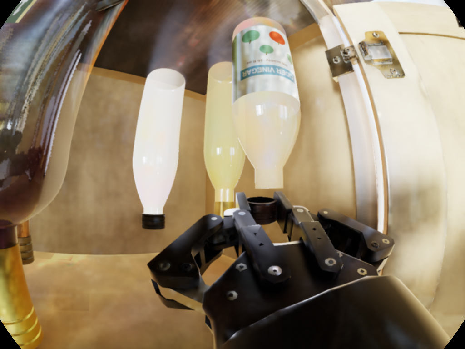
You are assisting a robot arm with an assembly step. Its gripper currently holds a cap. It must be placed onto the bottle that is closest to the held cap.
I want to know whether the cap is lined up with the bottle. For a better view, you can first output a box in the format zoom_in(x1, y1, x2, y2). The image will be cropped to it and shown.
zoom_in(220, 140, 320, 240)
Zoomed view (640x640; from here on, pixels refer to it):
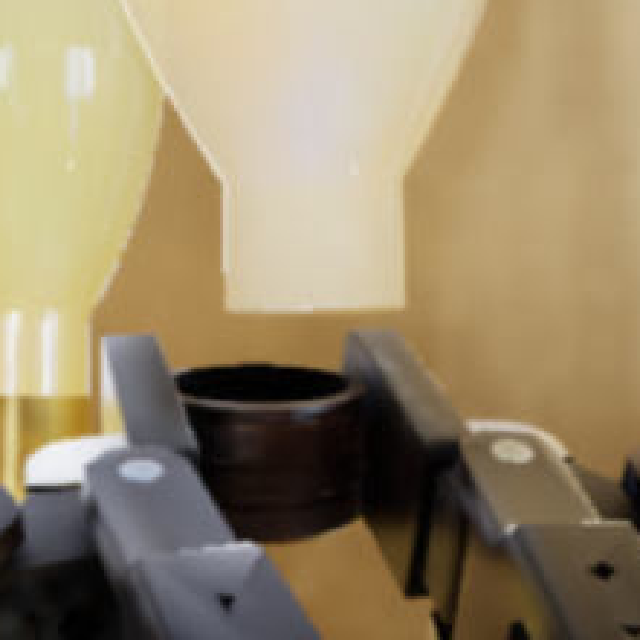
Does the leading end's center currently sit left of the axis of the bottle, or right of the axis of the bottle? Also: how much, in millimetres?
left, 7.9 mm
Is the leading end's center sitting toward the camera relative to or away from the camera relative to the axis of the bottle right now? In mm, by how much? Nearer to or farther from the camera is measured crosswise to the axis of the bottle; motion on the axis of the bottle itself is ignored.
Hard to tell from this view: probably between 14.0 mm toward and 11.0 mm away. I'd look again from closer, or from another side.
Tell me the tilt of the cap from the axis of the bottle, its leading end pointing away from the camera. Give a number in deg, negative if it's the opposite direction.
-12.1
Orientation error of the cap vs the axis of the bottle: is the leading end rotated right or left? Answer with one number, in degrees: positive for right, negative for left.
1.3
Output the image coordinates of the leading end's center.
(258, 382)
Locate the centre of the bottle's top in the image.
(315, 309)
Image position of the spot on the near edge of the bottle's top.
(317, 303)
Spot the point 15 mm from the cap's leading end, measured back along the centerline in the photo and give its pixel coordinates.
(256, 489)
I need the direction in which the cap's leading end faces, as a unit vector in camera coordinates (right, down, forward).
[-0.01, -1.00, -0.08]
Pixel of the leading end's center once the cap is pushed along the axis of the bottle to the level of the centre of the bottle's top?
(258, 309)
